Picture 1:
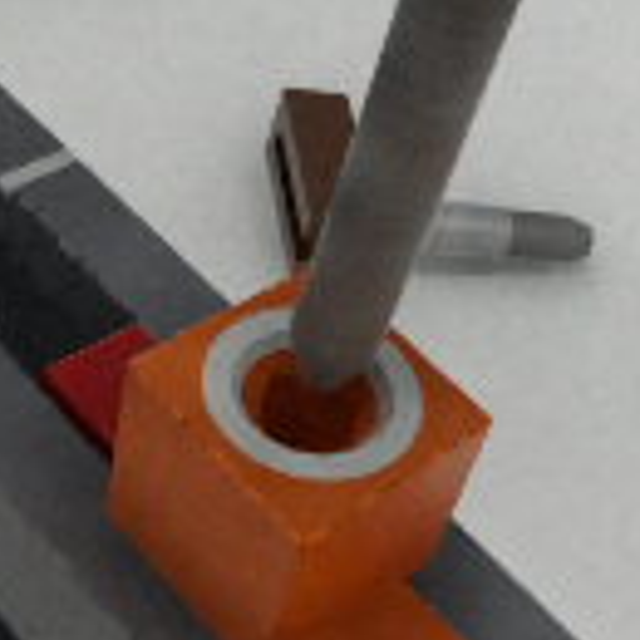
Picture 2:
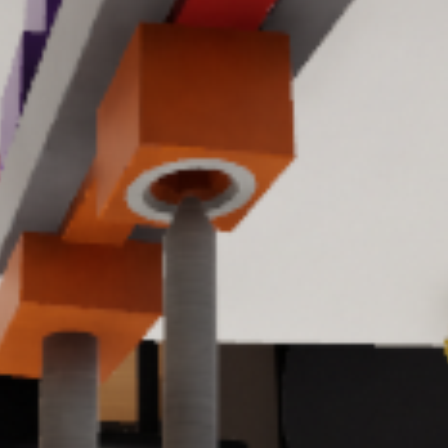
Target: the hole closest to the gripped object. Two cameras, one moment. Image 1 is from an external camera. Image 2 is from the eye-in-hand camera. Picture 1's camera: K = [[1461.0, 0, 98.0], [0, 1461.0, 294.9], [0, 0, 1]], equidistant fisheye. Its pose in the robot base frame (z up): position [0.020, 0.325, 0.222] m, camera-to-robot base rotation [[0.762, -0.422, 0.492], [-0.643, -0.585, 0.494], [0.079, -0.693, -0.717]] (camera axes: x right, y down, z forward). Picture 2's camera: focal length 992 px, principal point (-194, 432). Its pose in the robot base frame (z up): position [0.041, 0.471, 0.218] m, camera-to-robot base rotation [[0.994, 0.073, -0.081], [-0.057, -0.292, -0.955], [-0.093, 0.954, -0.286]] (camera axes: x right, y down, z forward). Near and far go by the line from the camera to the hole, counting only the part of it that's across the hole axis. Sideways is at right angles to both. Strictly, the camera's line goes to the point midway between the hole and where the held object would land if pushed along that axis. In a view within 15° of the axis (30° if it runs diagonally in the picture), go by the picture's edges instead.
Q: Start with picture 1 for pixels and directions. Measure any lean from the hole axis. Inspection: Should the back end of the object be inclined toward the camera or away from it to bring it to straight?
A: The back end should be inclined 2° away from the camera.
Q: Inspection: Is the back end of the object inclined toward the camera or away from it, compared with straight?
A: The back end is inclined 2° toward the camera.
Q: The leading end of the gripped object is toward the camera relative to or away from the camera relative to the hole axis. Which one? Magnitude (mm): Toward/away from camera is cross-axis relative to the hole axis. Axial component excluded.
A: away, 0.1 mm
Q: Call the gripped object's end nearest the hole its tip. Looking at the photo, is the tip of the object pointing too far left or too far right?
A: It's pointing too far left.
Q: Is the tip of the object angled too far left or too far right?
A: Too far left
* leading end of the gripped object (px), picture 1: (316, 382)
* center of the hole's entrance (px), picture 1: (312, 389)
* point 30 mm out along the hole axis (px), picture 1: (414, 19)
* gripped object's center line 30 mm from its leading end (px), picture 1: (448, 28)
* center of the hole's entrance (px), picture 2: (189, 192)
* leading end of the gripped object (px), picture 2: (190, 197)
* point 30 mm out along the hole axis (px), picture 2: (193, 423)
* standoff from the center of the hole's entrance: 0.7 mm
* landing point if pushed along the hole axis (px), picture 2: (190, 192)
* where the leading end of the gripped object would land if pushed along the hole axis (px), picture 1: (314, 389)
